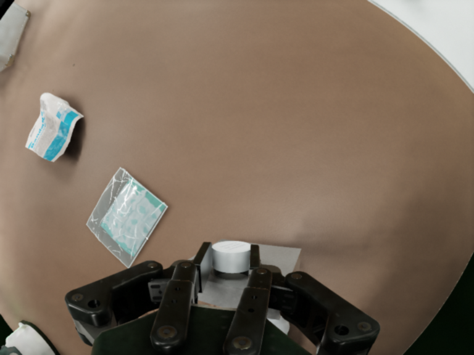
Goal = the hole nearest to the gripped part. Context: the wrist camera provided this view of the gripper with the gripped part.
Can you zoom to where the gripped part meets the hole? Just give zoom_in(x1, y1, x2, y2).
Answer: zoom_in(180, 230, 280, 330)
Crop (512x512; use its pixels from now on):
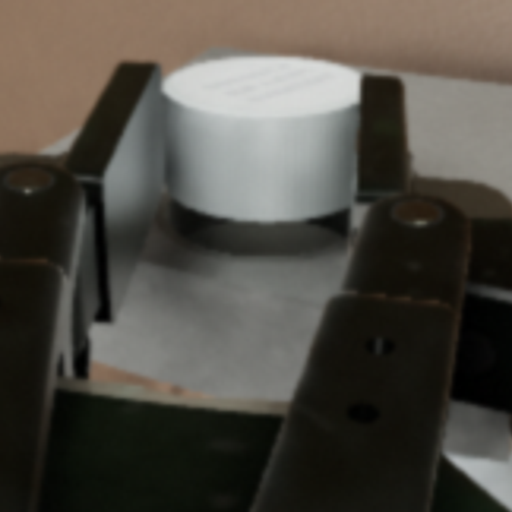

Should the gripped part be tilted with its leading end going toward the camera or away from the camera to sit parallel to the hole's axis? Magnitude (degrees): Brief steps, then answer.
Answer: Leading end at (267, 182)
10 mm back along its center line: (267, 119)
If it were straight, that would be at (267, 120)
The difference has a component of 2.0 px away from the camera
At about 2.61 px/mm, that's 2.0 / 2.61 = 0.8 mm
Its tail end leans asin(0.8 / 10) = 5° that way, so its leading end points toward the camera
Answer: 5° away

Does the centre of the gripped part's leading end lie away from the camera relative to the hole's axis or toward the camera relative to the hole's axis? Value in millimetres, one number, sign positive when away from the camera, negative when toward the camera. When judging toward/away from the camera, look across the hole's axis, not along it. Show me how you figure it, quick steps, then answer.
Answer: Leading end at (267, 182), hole at (265, 210)
Gap along the axis ≈ 8.9 mm
Pushed straight in, it lands at (268, 235)
Its miss has a component of 25.1 px toward the camera
Scale that way ≈ 2.96 px/mm
Offset = 25.1 / 2.96 = 8.5 mm
Answer: -8.5

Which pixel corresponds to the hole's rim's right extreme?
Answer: (363, 208)

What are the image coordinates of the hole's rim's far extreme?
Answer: (265, 169)

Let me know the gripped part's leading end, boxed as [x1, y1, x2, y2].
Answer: [165, 149, 369, 221]

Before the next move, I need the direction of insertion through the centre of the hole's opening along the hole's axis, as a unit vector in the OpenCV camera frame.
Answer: [0.00, 1.00, 0.05]

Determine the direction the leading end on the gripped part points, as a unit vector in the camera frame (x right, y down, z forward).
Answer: [0.00, 1.00, -0.03]

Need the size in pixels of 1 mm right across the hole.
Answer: 6.4
